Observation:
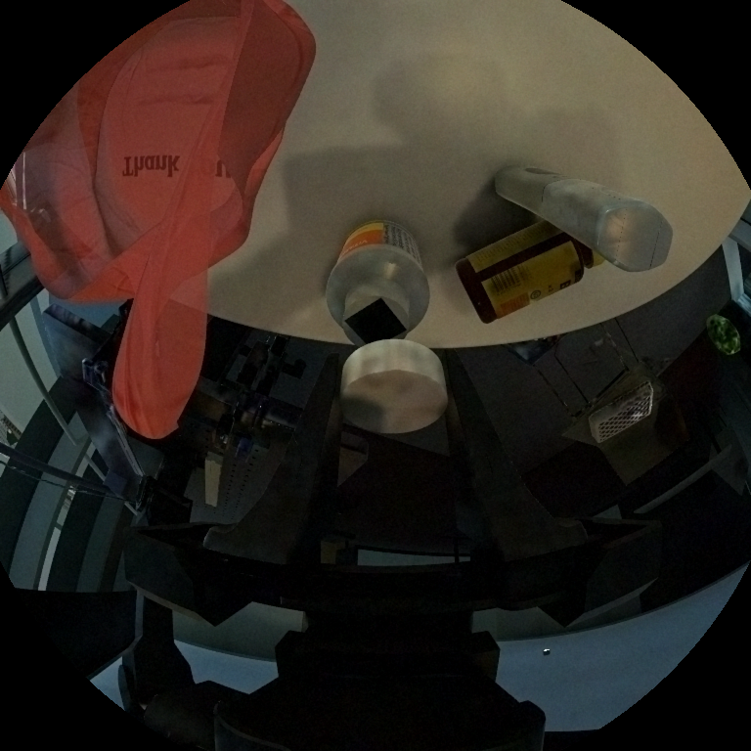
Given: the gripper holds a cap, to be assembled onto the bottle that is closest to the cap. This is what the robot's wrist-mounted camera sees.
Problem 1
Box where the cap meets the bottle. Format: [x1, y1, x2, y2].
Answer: [300, 260, 500, 460]
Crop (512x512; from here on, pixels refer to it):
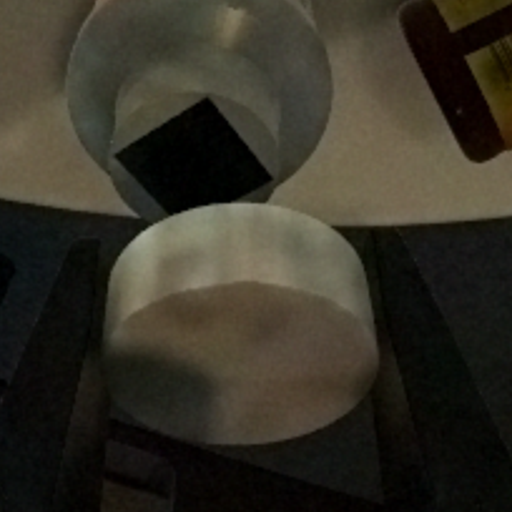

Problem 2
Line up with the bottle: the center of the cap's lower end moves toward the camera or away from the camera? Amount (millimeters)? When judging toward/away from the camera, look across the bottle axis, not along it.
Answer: 3.6 mm toward

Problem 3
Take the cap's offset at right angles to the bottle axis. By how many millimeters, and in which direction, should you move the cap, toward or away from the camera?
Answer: 3.6 mm toward the camera

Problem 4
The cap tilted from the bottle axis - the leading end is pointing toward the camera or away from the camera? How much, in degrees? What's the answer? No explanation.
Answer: 5° toward

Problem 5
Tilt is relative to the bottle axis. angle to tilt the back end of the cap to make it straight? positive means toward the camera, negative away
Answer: +5°
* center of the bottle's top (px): (194, 167)
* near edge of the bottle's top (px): (194, 90)
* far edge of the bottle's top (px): (193, 234)
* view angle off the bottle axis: 34°
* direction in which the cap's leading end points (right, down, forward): [0.02, -0.75, 0.66]
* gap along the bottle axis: 30.3 mm
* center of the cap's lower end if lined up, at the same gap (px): (186, 281)
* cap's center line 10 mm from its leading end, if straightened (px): (238, 348)
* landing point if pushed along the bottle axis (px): (236, 184)
